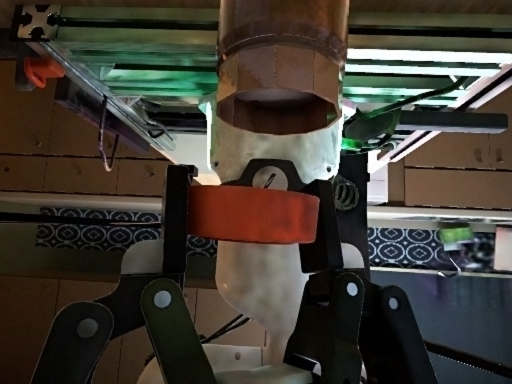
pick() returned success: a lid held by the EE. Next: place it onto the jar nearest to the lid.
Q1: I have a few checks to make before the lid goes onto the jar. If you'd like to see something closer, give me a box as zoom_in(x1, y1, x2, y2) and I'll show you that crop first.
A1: zoom_in(180, 40, 440, 300)
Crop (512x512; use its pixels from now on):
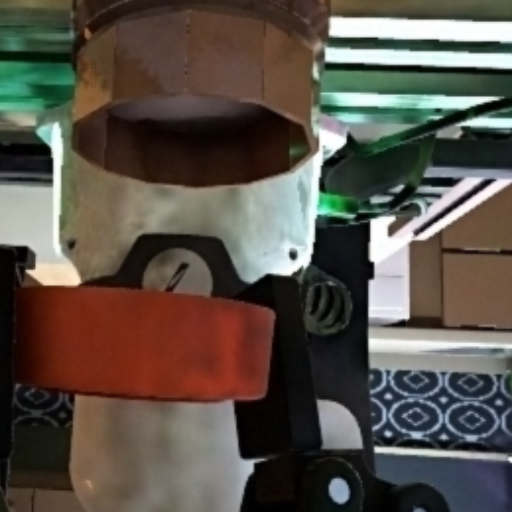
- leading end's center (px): [137, 304]
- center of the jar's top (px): [191, 150]
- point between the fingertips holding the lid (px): [135, 263]
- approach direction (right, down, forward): [0.05, -0.99, 0.13]
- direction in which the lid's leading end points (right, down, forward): [0.07, -0.99, 0.10]
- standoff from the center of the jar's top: 31 mm

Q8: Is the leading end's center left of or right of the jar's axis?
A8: left

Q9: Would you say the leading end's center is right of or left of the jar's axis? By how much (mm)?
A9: 10 mm left

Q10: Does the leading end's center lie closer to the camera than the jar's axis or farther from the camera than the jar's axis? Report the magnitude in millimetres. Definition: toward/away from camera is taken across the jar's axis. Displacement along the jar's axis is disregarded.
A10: 7 mm farther

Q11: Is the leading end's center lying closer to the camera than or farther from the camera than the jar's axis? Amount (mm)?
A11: 7 mm farther

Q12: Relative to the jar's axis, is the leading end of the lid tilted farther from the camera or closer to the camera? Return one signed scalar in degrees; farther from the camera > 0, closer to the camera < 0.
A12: -2

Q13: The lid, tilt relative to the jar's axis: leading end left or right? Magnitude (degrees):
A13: 1 degree right
